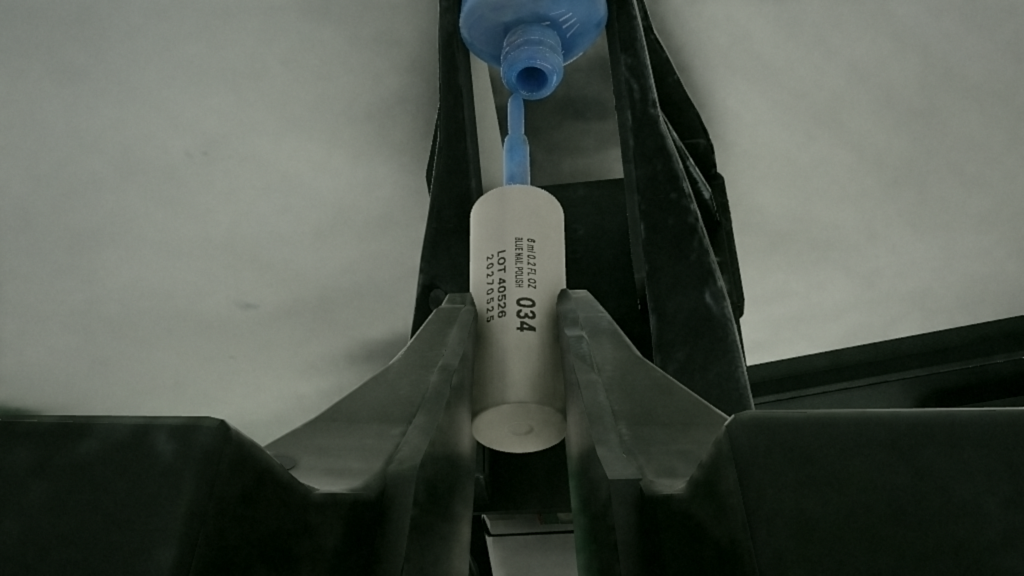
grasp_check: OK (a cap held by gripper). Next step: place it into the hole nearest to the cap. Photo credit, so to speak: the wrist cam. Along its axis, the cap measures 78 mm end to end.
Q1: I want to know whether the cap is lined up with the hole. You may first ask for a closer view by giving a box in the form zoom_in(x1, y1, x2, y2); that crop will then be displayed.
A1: zoom_in(440, 10, 630, 200)
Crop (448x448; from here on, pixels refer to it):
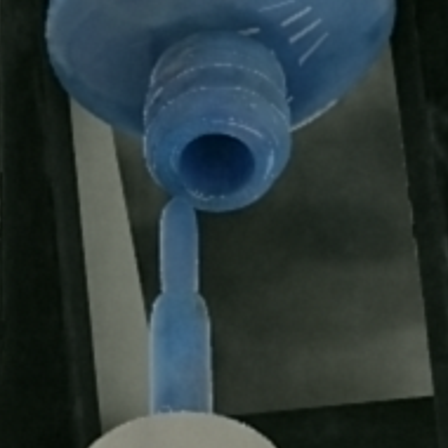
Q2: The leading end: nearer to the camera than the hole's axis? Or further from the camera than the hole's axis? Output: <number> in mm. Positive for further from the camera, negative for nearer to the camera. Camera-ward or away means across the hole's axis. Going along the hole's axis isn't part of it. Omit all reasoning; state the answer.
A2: +3
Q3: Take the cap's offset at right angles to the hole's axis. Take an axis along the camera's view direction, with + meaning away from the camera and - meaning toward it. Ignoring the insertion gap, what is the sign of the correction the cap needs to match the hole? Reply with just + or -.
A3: -
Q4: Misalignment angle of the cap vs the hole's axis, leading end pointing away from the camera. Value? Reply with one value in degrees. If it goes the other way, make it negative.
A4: +2
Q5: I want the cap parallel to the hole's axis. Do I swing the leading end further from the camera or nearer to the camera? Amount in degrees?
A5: nearer, 2 deg
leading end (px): (178, 203)
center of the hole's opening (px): (216, 164)
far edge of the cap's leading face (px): (178, 216)
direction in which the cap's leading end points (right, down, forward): [0.00, -0.77, 0.63]
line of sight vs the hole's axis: 39 deg
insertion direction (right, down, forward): [0.01, -0.79, 0.61]
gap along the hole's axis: 1 mm
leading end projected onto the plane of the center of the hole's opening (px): (178, 194)
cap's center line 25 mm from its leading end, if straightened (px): (174, 412)
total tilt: 2 deg
